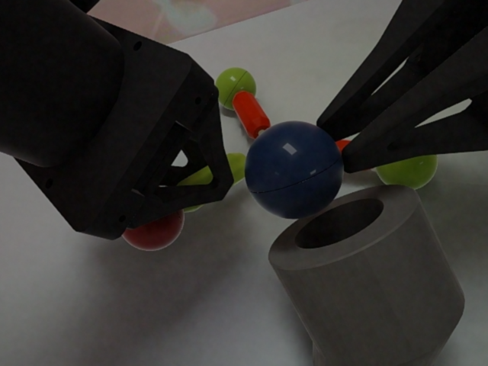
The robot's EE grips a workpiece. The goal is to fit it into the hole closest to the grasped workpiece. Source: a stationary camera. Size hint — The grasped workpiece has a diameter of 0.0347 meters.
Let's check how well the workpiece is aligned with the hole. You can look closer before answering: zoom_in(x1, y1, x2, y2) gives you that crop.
zoom_in(220, 110, 450, 340)
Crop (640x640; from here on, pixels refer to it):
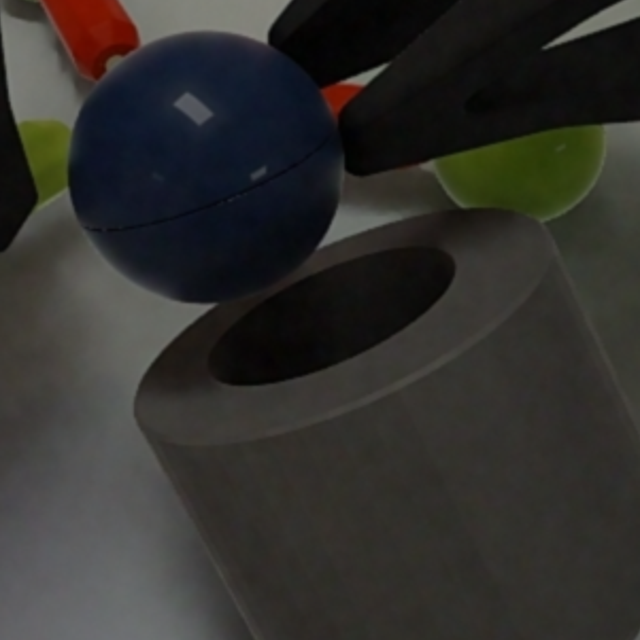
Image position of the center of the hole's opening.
(326, 312)
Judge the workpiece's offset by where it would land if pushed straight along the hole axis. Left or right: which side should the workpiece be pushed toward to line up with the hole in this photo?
right
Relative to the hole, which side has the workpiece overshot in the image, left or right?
Left
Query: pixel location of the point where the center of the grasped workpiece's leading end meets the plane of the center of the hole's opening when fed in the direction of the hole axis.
(279, 342)
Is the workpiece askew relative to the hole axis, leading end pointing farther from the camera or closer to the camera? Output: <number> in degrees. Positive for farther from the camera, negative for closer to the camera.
+4.2
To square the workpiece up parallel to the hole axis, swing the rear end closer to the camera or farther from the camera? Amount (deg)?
Farther, 4.2°
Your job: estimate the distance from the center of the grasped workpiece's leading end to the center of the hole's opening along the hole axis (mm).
8.7 mm
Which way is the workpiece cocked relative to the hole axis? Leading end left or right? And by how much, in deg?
Left, 5.4°
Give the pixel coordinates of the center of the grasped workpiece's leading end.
(250, 286)
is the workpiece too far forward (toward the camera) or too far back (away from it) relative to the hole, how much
too far forward, 2.9 mm
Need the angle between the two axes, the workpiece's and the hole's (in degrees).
6.8°
